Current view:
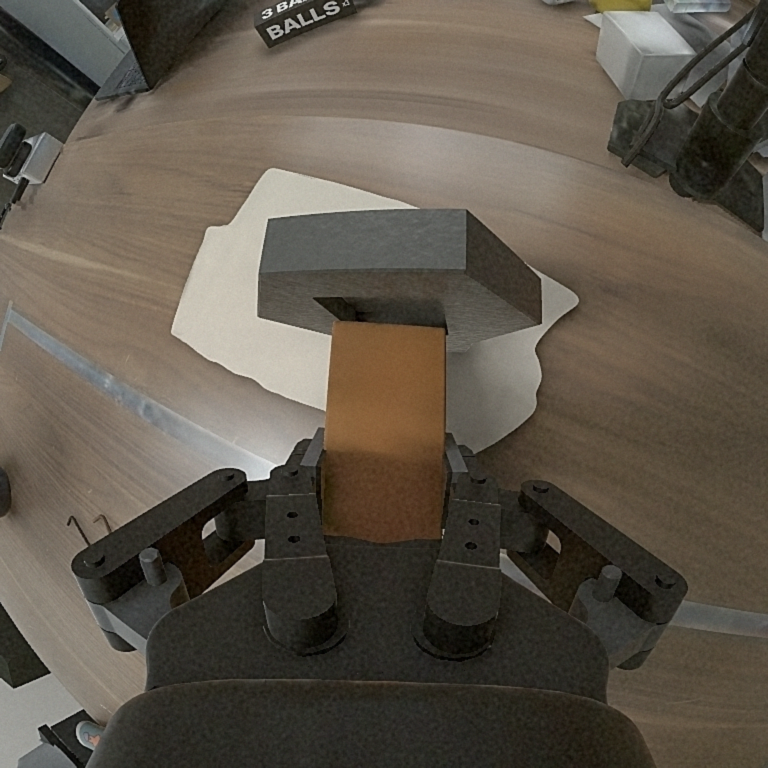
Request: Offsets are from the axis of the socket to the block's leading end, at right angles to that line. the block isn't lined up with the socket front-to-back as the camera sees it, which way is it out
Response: back, away from the camera

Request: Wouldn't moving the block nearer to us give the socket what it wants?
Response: Yes

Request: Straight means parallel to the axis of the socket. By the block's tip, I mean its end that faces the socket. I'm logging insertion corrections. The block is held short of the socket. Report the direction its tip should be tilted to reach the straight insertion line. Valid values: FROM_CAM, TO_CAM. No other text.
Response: TO_CAM

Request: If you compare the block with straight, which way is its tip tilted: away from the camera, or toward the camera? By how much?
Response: Away from the camera, 9 degrees

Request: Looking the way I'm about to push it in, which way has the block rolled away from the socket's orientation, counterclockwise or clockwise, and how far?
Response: Clockwise, 11°.

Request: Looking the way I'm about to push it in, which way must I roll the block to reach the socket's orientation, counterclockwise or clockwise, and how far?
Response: Counterclockwise, 11°.
